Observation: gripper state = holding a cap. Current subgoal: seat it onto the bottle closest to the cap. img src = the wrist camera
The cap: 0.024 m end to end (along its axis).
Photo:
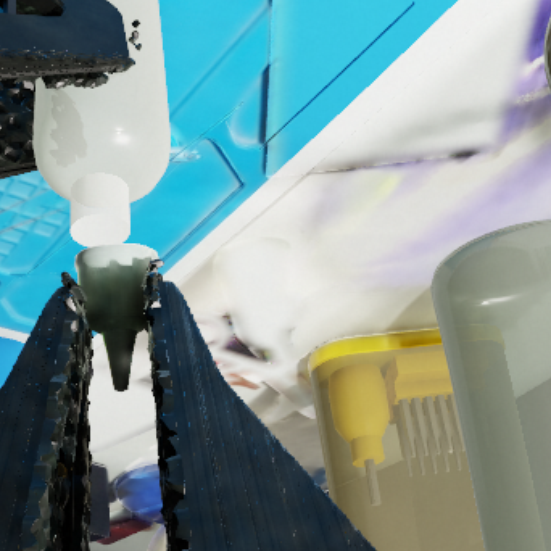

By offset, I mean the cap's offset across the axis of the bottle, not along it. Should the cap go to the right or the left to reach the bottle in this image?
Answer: The left

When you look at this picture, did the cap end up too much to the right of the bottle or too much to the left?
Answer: right

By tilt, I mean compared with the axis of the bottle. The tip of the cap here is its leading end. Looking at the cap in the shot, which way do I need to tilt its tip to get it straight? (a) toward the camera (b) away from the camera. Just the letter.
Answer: b
